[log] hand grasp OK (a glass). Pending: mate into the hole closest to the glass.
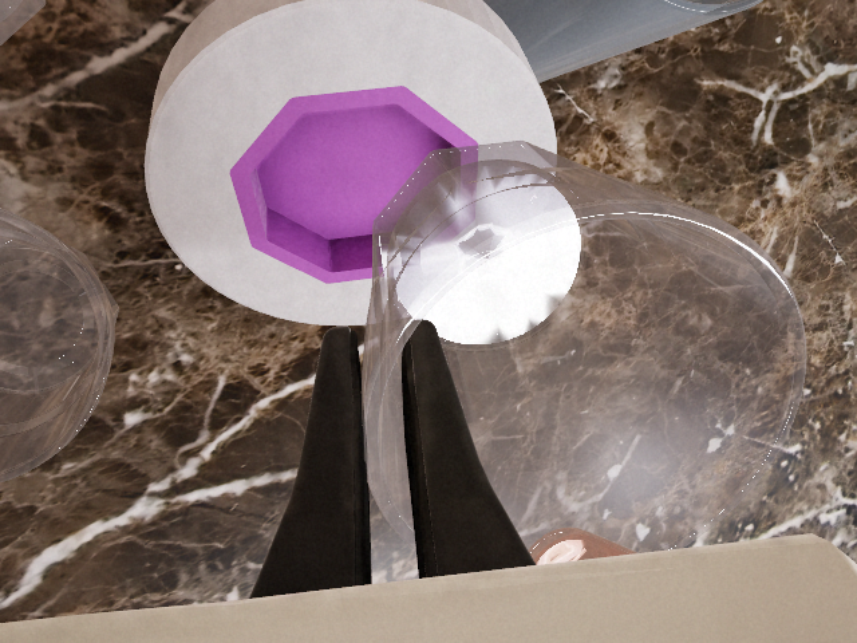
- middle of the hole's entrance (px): [360, 197]
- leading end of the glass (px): [481, 248]
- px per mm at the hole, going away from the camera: 2.4
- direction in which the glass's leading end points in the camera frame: [-0.15, -0.45, 0.88]
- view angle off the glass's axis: 25°
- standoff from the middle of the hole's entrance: 34 mm
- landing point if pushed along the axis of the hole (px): [459, 176]
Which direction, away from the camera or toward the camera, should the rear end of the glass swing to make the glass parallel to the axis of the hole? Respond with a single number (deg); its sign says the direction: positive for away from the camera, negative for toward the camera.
23
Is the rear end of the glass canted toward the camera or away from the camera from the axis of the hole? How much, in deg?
toward, 23°
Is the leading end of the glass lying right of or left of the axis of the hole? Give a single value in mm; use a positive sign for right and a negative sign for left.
33
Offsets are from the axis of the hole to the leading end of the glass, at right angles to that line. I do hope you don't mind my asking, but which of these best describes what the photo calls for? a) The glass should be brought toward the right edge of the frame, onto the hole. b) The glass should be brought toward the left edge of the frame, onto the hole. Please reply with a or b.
b
